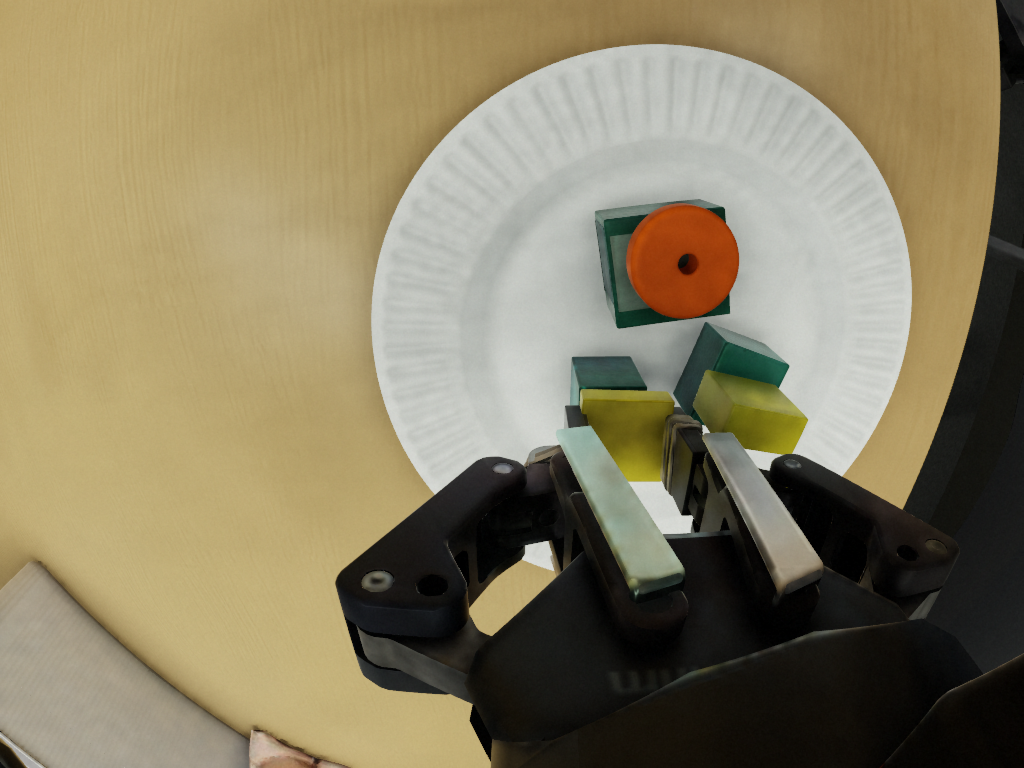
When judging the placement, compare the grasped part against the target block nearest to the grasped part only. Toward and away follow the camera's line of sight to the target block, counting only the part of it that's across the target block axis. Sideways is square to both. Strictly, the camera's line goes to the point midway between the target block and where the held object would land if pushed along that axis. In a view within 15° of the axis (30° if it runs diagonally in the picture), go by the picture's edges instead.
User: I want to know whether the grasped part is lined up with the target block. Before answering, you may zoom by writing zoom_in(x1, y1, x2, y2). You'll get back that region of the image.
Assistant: zoom_in(540, 330, 730, 520)
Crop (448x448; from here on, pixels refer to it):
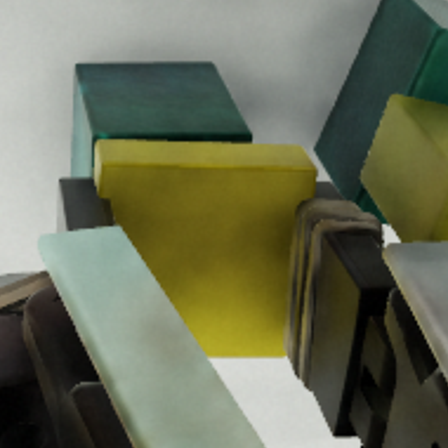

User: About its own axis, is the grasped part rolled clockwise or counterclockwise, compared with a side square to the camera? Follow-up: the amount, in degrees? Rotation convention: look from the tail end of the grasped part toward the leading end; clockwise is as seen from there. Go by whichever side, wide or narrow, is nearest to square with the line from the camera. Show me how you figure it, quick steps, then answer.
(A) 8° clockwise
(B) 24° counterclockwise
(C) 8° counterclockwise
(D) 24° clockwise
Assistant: Across its leading end, its midline runs from (88, 235) to (289, 238)
Square to the camera, that would run from (93, 272) to (287, 201)
So it's rolled about 24° clockwise
Answer: D

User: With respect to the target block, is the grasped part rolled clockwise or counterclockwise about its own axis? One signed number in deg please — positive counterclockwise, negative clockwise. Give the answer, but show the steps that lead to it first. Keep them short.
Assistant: Across its leading end, its midline runs from (88, 235) to (289, 238)
Matched to the target block, that would run from (88, 238) to (290, 236)
So it's rolled about 2° clockwise
Answer: -2

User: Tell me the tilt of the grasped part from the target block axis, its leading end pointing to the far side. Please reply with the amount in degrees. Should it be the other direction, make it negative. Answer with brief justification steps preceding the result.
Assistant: Leading end at (190, 237)
10 mm back along its center line: (201, 268)
If it were straight, that would be at (203, 273)
The difference has a component of 4.8 px to the near side
At about 5.73 px/mm, that's 4.8 / 5.73 = 0.8 mm
Its tail end leans asin(0.8 / 10) = 5° that way, so its leading end points to the far side
Answer: 5

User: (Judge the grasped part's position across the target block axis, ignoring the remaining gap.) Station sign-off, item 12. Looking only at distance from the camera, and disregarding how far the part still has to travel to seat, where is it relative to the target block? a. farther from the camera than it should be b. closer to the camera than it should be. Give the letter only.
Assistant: b

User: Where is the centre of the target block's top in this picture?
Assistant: (166, 239)

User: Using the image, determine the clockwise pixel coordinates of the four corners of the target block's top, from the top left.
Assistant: (92, 135), (255, 133), (230, 330), (82, 335)

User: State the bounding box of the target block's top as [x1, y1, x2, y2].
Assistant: [82, 133, 255, 335]

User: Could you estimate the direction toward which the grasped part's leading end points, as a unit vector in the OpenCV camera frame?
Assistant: [0.04, -0.36, 0.93]

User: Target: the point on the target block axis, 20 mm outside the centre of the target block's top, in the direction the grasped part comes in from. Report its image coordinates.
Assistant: (189, 313)

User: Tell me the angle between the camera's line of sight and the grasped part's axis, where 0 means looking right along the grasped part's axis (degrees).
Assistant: 28

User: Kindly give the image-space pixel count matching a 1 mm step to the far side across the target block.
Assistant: 5.5

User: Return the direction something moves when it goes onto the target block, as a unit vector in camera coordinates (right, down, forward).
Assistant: [0.01, -0.43, 0.90]

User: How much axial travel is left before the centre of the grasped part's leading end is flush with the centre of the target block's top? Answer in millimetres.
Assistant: 2.8 mm

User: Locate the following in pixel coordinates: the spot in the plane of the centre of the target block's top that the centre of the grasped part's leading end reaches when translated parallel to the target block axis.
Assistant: (187, 228)

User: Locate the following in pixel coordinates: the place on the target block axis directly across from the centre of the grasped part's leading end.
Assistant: (169, 248)
